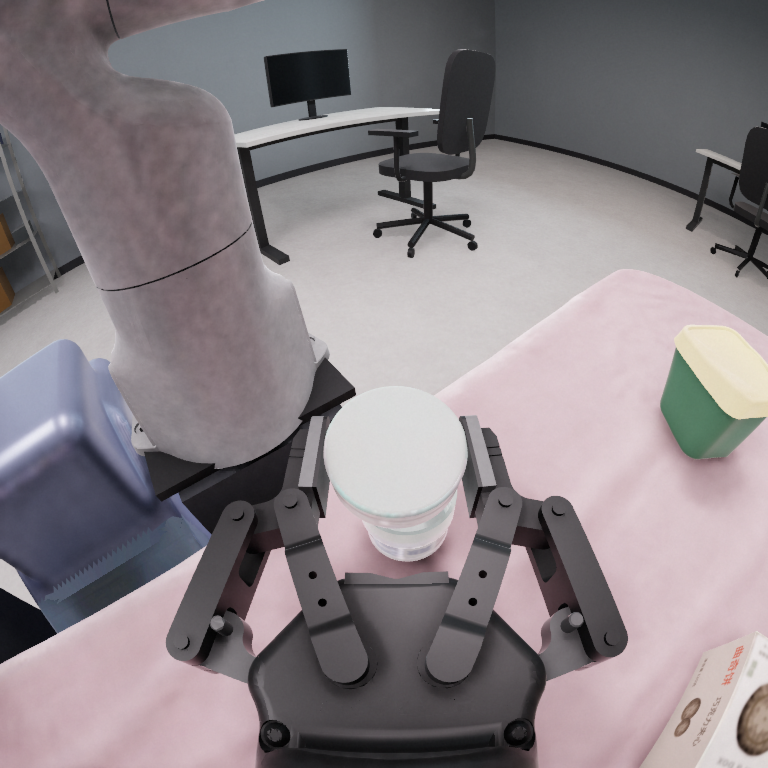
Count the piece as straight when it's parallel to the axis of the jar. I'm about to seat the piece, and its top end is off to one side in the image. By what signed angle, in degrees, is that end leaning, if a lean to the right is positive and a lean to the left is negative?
2.0°
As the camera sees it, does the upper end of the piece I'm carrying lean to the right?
Yes
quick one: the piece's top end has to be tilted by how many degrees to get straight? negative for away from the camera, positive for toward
-12.1°
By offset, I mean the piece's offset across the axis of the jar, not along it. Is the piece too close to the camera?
Yes.
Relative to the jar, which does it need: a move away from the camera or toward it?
away
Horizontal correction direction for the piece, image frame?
right
